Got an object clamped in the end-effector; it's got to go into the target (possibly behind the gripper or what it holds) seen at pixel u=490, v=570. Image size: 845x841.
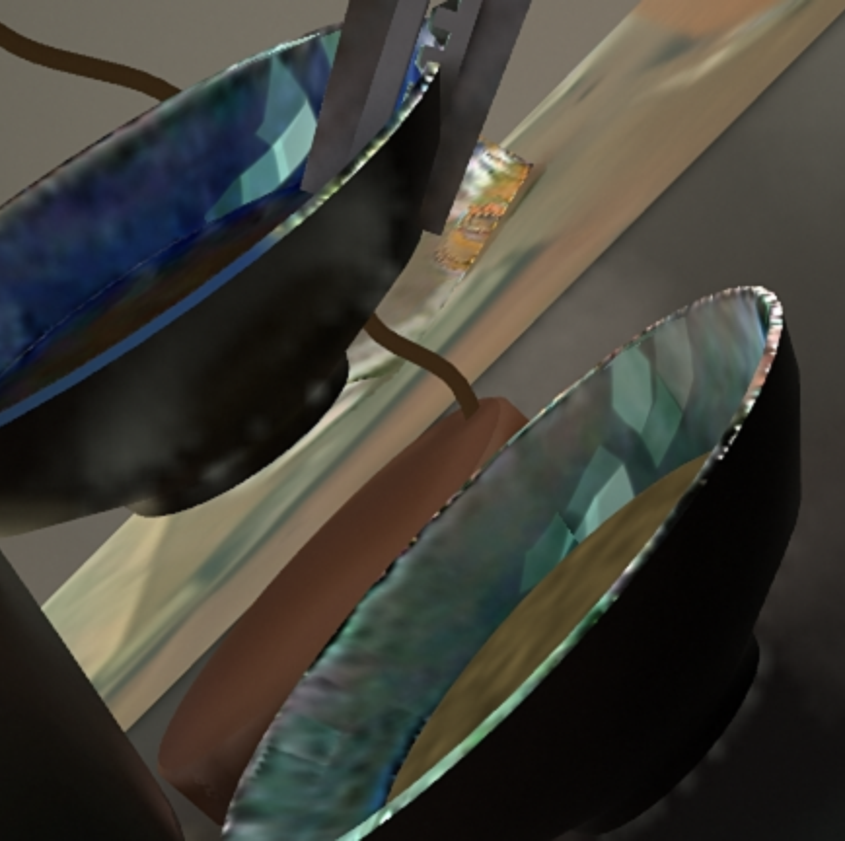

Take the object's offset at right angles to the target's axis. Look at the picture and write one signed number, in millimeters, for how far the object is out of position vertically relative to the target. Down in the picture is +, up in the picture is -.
+7.5 mm
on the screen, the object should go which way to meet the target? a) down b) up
b
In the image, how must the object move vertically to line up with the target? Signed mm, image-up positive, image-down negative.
+7.5 mm
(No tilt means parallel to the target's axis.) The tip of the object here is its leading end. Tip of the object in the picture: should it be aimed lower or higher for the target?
higher
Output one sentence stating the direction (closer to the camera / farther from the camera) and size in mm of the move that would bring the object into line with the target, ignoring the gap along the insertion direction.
Move it 13.4 mm closer to the camera.
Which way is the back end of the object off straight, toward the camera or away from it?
Toward the camera, by 13°.
